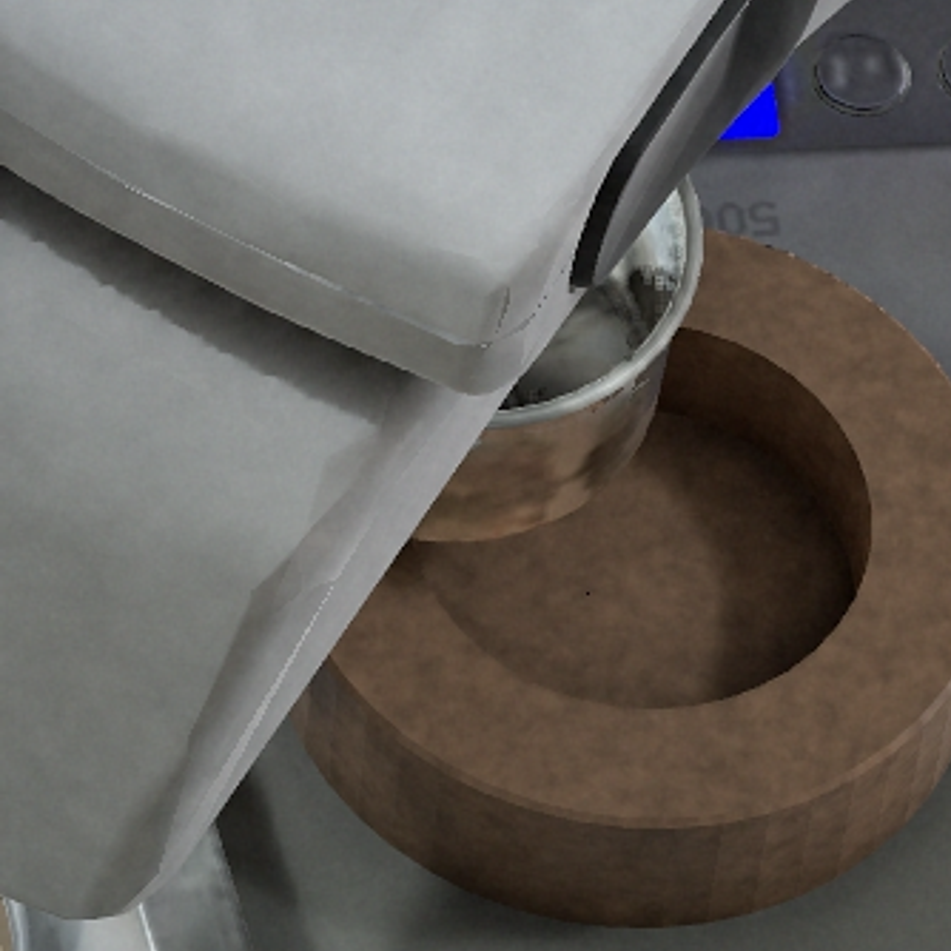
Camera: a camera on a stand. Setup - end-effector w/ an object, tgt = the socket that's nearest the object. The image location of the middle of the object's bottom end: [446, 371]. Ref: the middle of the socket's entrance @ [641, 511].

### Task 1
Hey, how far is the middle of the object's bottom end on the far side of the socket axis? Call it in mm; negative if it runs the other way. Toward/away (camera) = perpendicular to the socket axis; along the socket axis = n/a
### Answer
9.0

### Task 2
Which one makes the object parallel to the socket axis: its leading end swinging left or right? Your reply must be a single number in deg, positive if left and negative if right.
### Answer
-1

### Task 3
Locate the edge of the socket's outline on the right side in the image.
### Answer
[872, 539]

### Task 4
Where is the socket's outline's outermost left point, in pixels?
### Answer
[409, 483]

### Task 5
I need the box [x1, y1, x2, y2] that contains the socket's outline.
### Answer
[409, 322, 871, 707]

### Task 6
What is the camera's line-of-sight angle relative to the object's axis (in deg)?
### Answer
34 degrees

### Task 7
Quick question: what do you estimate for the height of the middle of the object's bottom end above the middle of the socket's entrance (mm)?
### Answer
5.8 mm

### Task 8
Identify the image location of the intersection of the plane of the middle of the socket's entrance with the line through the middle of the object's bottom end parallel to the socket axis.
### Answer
[442, 406]
